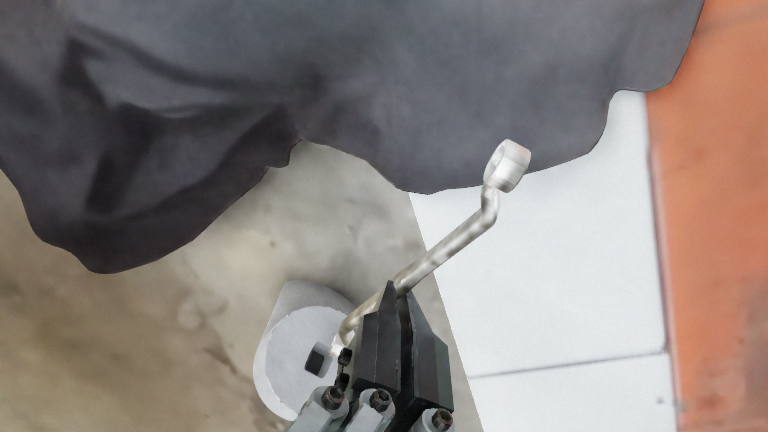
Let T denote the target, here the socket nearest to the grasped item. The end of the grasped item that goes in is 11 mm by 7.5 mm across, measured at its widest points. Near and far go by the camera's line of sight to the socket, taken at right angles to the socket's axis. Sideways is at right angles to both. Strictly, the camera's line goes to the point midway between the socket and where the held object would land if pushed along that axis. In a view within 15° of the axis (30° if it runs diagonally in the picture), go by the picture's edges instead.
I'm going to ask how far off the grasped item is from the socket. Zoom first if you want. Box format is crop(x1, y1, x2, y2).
crop(260, 290, 360, 390)
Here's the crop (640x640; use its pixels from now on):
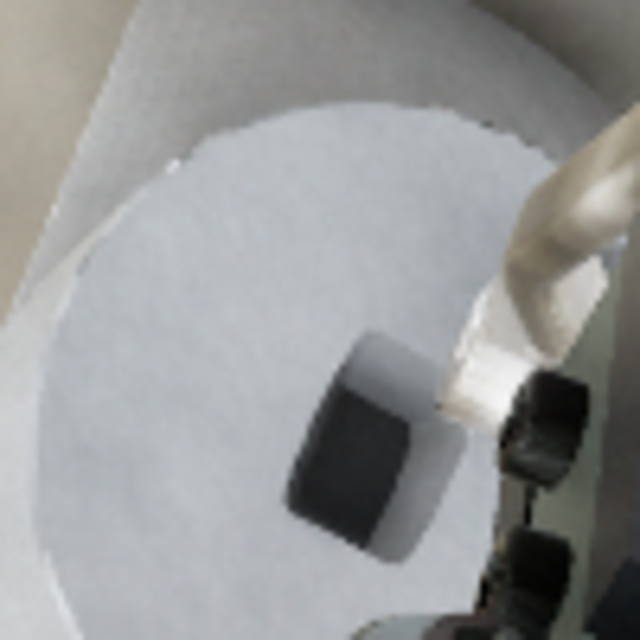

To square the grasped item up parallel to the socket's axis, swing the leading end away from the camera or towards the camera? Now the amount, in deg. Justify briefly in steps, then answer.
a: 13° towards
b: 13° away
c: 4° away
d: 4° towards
If it were straight, the grasped item would be seen about 20° from end-on
It's seen about 24° from end-on
Its back end leans 24 - 20 = 4° away from the camera, so its leading end points towards the camera
Answer: c

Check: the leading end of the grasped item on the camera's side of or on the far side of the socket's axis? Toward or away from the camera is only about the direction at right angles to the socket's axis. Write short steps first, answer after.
Leading end at (484, 381), socket at (384, 446)
Gap along the axis ≈ 2.5 mm
Pushed straight in, it lands at (474, 387)
Its miss has a component of 107.2 px away from the camera
Scale that way ≈ 12.79 px/mm
Offset = 107.2 / 12.79 = 8.4 mm
Answer: far side

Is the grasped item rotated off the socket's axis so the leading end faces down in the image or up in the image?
down

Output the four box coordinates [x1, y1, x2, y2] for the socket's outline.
[272, 320, 491, 575]

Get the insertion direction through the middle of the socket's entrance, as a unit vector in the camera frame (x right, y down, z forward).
[-0.39, 0.37, 0.84]

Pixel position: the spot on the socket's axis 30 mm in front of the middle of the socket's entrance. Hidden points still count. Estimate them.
(512, 378)
